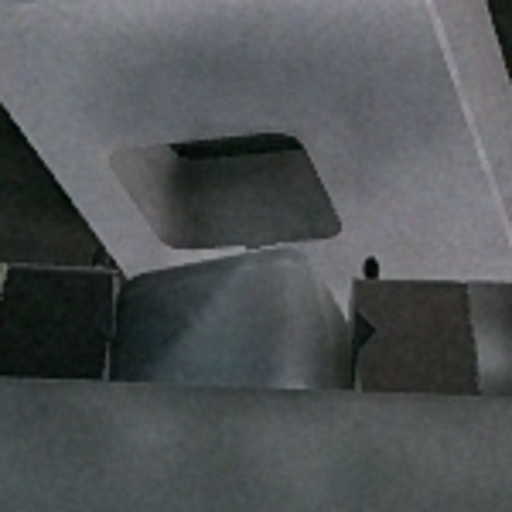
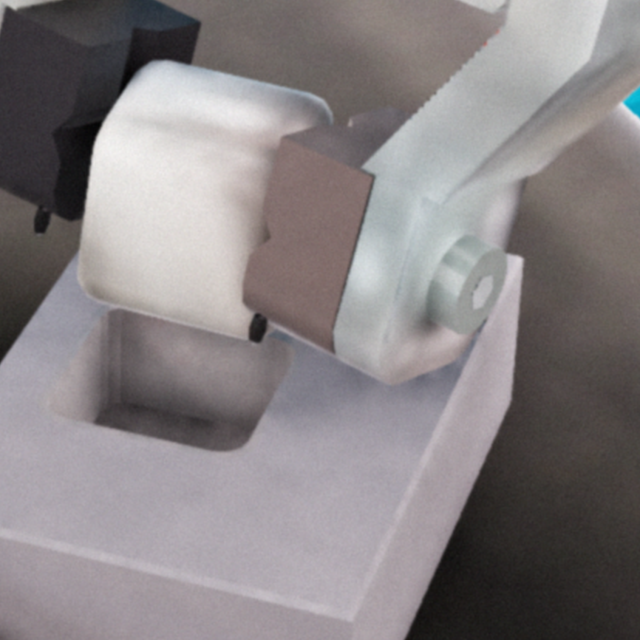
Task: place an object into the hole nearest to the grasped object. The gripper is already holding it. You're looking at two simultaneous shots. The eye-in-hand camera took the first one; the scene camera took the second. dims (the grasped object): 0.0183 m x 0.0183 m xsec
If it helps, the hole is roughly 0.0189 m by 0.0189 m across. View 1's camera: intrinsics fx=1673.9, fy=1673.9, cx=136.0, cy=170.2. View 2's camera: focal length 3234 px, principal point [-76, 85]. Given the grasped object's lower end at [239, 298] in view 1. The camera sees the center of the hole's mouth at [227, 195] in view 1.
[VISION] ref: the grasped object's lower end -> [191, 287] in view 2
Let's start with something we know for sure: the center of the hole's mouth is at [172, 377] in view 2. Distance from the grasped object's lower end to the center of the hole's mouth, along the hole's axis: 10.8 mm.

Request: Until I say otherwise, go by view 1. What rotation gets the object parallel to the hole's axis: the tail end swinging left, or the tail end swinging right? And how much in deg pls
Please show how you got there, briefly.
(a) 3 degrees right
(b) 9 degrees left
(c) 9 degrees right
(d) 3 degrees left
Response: Leading end at [239, 298]
10 mm back along its center line: [236, 392]
If it were straight, that would be at [229, 397]
The difference has a component of 6.0 px right
At about 11.37 px/mm, that's 6.0 / 11.37 = 0.5 mm
Its tail end leans asin(0.5 / 10) = 3° that way, so its leading end points left
So: d
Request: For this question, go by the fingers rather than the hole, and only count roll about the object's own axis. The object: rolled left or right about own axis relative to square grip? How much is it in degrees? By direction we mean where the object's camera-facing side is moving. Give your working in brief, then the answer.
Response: Across its leading end, its midline runs from [150, 315] to [332, 280]
Square in the fingers, that would run from [143, 294] to [336, 302]
So it's rolled about 22° left
So: Left, 22 degrees
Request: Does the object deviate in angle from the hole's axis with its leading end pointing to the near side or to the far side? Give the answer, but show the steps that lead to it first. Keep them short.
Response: If it were straight, the object would be seen about 62° from end-on
It's seen about 56° from end-on
Its tail end leans 62 - 56 = 6° to the near side, so its leading end points to the far side
So: Far side
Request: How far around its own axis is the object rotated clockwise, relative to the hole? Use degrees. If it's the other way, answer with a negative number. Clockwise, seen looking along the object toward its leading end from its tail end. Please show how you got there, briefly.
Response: Across its leading end, its midline runs from [150, 315] to [332, 280]
Matched to the hole, that would run from [148, 311] to [333, 284]
So it's rolled about 4° counterclockwise
So: -4
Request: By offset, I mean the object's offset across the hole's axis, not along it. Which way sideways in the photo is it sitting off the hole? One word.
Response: right
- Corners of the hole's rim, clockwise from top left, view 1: [99, 150], [296, 129], [349, 237], [167, 252]
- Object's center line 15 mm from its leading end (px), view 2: [214, 139]
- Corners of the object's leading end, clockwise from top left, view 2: [121, 221], [309, 268], [266, 356], [70, 306]
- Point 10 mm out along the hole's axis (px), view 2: [174, 285]
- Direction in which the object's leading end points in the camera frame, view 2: [-0.09, 0.88, 0.46]
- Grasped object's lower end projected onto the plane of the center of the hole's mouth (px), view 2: [189, 386]
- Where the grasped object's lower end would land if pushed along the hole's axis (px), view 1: [249, 198]
